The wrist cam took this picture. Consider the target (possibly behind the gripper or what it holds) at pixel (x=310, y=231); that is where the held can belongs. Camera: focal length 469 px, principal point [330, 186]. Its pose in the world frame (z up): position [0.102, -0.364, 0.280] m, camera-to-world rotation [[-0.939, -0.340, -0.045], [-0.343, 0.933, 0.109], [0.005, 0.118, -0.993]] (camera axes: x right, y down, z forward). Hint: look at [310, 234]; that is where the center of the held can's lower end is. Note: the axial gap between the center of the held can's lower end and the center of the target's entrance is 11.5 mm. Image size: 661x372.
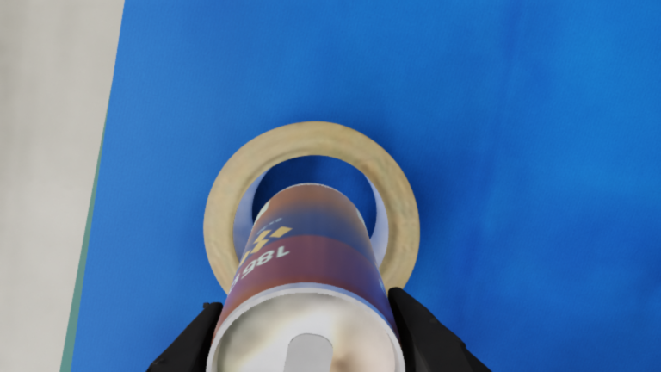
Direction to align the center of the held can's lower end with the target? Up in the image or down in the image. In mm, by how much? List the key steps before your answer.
Leading end at [310, 234], target at [310, 231]
Gap along the axis ≈ 11.5 mm
Pushed straight in, it lands at [310, 229]
Its miss has a component of 2.1 px up in the image
Scale that way ≈ 1.99 px/mm
Offset = 2.1 / 1.99 = 1.1 mm
Answer: down, 1.1 mm
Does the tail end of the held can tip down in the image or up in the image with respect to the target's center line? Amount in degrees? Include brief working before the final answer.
Leading end at [310, 234]
50 mm back along its center line: [308, 283]
If it were straight, that would be at [304, 265]
The difference has a component of 19.0 px down in the image
At about 2.67 px/mm, that's 19.0 / 2.67 = 7.1 mm
Its tail end leans asin(7.1 / 50) = 8° that way, so its leading end points up in the image
Answer: down, 8°
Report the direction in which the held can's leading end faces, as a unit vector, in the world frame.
[0.08, -0.12, -0.99]
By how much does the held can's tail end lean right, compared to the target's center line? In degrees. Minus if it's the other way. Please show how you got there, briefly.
Leading end at [310, 234]
50 mm back along its center line: [308, 283]
If it were straight, that would be at [304, 265]
The difference has a component of 3.8 px right
At about 2.74 px/mm, that's 3.8 / 2.74 = 1.4 mm
Its tail end leans asin(1.4 / 50) = 2° that way, so its leading end points left
Answer: 2
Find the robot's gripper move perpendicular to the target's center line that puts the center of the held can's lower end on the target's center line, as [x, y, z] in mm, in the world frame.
[-0.2, 1.0, 0.0]
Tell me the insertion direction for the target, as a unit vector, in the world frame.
[0.00, 0.00, -1.00]
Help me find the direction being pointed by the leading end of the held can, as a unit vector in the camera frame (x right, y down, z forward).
[-0.03, -0.26, 0.97]
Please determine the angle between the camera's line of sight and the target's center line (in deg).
12°
